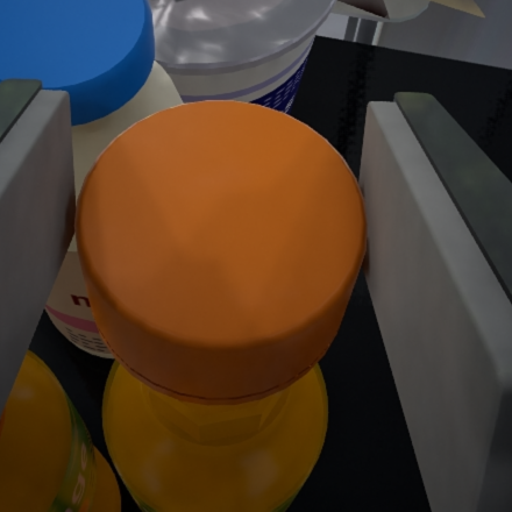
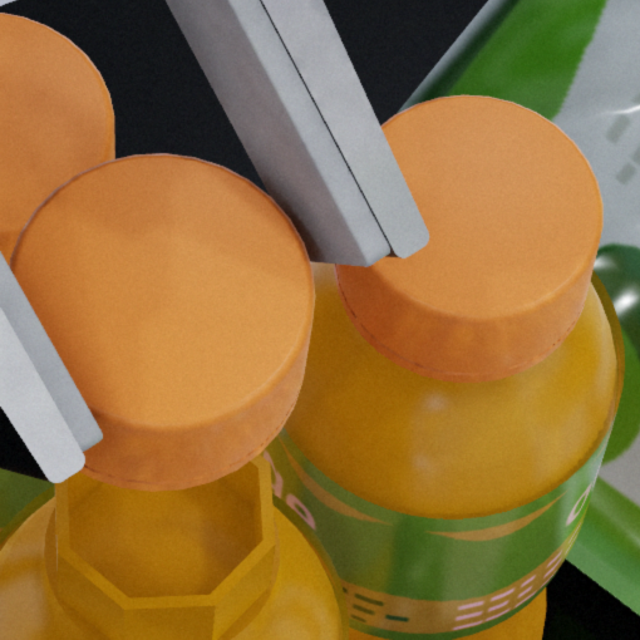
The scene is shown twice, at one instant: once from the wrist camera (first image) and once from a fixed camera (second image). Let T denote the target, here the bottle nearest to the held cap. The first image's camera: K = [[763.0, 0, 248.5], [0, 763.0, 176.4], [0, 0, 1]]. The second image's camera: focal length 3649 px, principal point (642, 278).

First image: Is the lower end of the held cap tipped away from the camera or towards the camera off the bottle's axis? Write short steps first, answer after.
If it were straight, the held cap would be seen about 23° from end-on
It's seen about 26° from end-on
Its tail end leans 26 - 23 = 3° away from the camera, so its lower end points towards the camera
=> towards
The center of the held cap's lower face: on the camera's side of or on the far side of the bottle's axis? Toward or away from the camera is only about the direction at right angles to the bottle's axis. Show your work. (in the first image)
The first image: lower end at (219, 280), bottle at (217, 345)
The second image: lower end at (155, 353), bottle at (165, 507)
Let g be the gap along the axis, d the offset away from the first image's camera, and s the offset to the right in the first image
s ≈ 0.0 mm
In the first image it looks 8.1 mm out along the axis: 0.31 g + 0.95 d = 8.1
In the second image it looks 16.6 mm out along the axis: 0.4 g - 0.71 d - 0.58 s = 16.6
Solving: g = 35.9 mm, d = -3.2 mm
=> camera's side
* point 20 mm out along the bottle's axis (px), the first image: (218, 302)
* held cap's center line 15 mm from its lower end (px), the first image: (222, 220)
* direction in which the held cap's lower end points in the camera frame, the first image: [-0.06, 0.56, 0.83]
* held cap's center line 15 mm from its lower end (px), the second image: (161, 297)
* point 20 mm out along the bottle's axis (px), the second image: (169, 435)
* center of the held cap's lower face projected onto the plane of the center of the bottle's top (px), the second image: (148, 487)
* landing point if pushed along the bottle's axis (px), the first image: (217, 363)
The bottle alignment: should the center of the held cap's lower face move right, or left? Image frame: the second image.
right
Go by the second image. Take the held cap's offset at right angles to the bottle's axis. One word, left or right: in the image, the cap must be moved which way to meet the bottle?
right
